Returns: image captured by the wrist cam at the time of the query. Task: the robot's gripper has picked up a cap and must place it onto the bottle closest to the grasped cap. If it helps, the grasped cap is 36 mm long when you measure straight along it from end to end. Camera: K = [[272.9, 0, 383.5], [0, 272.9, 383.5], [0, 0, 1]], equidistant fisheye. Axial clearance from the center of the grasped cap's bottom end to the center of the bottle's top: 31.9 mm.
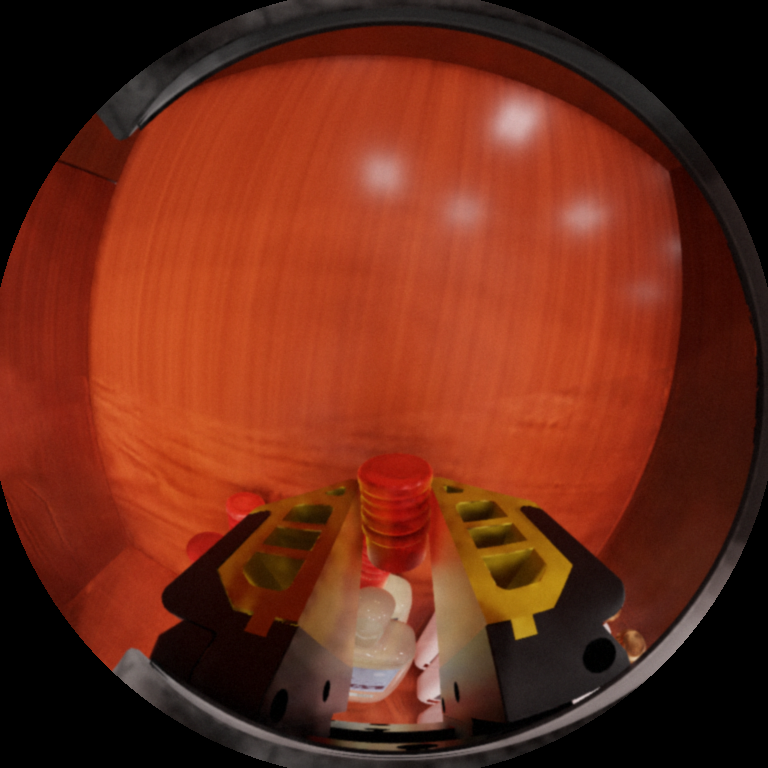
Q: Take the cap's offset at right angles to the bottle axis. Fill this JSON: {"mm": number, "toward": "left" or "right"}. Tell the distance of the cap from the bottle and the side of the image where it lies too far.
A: {"mm": 2.8, "toward": "right"}
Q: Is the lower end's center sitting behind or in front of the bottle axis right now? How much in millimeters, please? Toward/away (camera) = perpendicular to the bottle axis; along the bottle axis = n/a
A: behind, 3.2 mm
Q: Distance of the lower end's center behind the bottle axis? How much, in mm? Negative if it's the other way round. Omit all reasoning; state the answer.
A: +3.2
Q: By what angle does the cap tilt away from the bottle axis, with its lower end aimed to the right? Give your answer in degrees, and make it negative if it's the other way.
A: +12
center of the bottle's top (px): (374, 602)
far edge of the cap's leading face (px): (401, 535)
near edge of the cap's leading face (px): (391, 574)
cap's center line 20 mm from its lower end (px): (396, 511)
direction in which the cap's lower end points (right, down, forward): [0.04, 0.98, 0.18]
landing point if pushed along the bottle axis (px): (382, 598)
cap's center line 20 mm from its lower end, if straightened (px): (408, 512)
